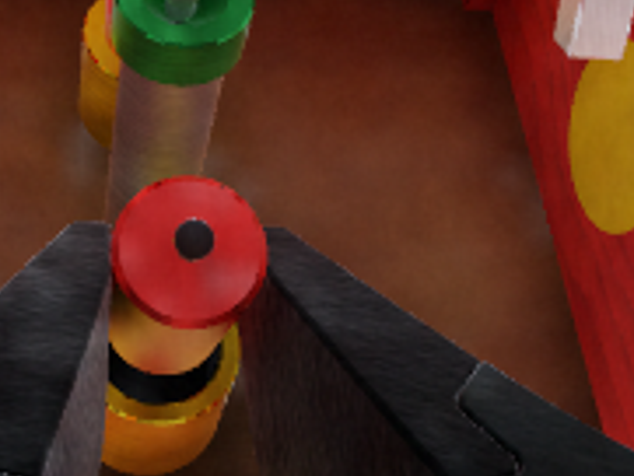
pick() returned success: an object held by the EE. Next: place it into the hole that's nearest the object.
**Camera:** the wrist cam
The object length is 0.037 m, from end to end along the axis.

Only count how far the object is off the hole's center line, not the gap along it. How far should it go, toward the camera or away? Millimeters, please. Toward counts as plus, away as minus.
+1.5 mm
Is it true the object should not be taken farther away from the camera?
Yes
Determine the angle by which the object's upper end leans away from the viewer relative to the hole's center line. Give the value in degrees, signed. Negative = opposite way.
-15
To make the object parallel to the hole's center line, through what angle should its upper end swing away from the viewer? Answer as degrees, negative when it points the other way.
15
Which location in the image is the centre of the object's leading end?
(162, 314)
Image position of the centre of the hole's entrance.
(156, 341)
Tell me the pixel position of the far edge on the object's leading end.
(176, 256)
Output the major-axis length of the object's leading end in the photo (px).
122 px
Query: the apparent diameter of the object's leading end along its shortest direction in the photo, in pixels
118 px
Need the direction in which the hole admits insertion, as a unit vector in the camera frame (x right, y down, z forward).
[-0.06, 0.60, 0.80]
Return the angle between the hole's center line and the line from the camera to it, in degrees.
25°
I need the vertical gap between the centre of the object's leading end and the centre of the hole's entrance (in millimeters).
4.3 mm
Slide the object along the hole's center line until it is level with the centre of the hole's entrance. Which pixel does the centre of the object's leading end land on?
(159, 329)
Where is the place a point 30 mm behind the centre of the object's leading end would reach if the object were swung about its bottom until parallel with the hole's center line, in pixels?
(194, 173)
